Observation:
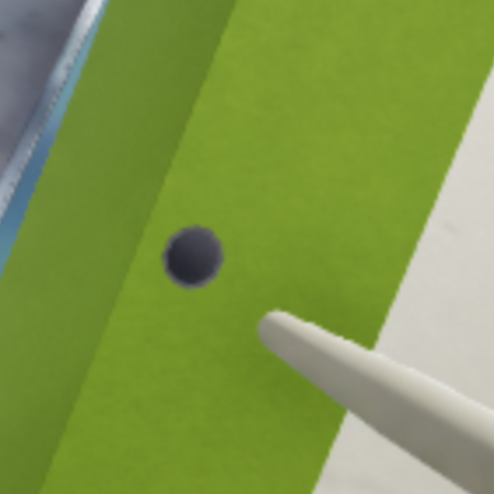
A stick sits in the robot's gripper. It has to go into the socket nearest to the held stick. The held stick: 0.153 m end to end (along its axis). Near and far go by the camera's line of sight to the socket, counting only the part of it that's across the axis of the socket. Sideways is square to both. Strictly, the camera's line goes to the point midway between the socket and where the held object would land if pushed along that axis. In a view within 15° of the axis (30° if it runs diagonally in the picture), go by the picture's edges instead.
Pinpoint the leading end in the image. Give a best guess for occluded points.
(272, 327)
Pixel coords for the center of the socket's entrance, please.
(192, 257)
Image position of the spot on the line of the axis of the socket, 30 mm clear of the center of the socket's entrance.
(356, 321)
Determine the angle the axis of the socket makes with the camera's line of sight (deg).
24°
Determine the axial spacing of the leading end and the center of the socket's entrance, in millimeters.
17.6 mm
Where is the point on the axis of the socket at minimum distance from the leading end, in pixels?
(274, 289)
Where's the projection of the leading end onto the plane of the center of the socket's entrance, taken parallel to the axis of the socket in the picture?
(192, 289)
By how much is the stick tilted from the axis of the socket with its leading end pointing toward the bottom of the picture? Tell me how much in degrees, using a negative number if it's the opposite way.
-3
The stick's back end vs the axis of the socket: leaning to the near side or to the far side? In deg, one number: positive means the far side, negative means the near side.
2
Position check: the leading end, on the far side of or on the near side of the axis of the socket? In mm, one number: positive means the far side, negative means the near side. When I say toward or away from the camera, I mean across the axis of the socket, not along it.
1.4
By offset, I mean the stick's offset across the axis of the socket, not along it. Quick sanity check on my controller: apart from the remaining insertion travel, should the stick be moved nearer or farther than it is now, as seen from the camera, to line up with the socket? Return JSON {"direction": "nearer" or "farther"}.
{"direction": "nearer"}
